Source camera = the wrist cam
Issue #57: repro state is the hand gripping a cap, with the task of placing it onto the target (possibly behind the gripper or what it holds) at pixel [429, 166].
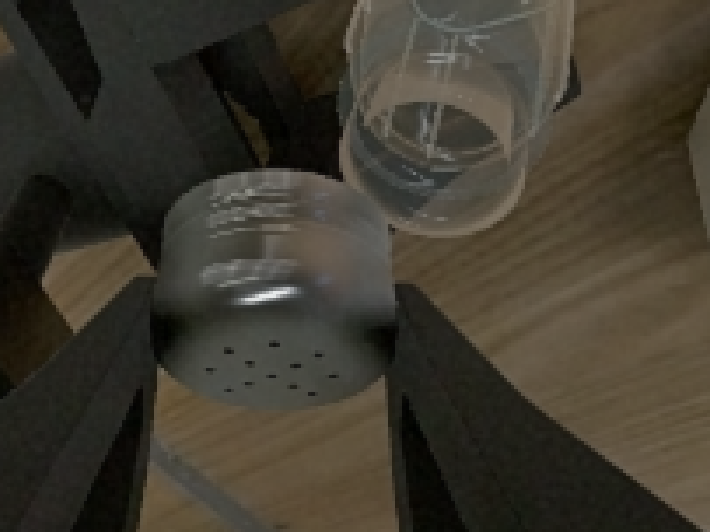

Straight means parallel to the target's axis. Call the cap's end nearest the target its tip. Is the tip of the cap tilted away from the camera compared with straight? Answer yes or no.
no
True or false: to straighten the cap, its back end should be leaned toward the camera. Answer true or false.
true
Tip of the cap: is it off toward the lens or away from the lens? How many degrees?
Toward the lens, 11°
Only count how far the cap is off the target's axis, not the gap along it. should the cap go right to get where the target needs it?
yes
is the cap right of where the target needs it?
no
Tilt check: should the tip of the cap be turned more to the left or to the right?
right
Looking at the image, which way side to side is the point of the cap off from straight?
Left
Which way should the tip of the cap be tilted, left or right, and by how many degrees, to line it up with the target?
Right, 17 degrees
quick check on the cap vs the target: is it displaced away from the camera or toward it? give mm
away from the camera, 5.3 mm
